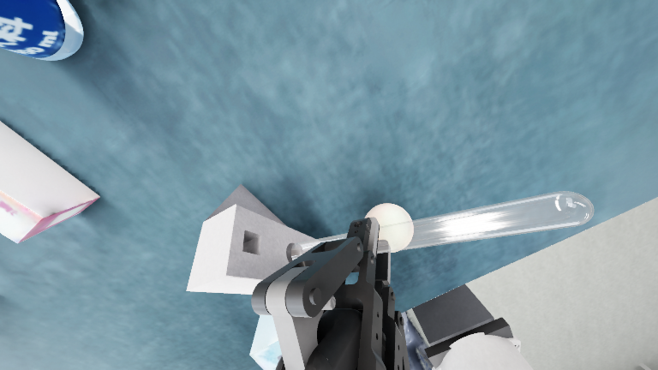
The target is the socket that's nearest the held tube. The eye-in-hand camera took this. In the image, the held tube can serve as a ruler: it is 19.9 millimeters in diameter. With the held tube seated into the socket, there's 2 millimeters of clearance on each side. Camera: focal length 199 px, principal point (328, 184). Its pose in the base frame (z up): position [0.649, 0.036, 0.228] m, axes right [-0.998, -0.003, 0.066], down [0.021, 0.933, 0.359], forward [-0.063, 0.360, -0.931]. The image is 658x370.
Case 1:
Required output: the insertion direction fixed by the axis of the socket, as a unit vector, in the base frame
[0.83, 0.51, -0.23]

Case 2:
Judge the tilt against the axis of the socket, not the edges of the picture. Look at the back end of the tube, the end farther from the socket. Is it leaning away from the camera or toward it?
Toward it

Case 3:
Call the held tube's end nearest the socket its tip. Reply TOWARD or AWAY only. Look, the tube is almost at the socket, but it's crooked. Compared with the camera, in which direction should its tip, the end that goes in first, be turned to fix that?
TOWARD

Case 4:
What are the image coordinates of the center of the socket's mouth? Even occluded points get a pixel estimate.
(294, 254)

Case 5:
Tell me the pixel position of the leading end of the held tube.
(297, 253)

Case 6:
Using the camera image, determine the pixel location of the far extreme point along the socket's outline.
(301, 252)

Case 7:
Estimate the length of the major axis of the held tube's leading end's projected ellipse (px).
21

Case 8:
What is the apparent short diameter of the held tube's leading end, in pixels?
13

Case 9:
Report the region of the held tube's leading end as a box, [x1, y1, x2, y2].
[290, 243, 303, 264]

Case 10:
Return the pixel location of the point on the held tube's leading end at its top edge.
(295, 243)

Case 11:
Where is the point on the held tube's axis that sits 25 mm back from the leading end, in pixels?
(318, 250)

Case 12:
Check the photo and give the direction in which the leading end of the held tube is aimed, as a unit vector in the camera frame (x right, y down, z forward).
[-0.86, 0.28, 0.43]

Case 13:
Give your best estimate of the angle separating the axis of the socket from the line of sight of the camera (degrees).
53.6

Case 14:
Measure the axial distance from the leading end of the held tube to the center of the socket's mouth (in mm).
3.9

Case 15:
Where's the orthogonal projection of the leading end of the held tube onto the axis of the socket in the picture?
(297, 253)

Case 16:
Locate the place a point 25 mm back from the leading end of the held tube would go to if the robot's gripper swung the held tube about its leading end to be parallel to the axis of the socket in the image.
(318, 245)
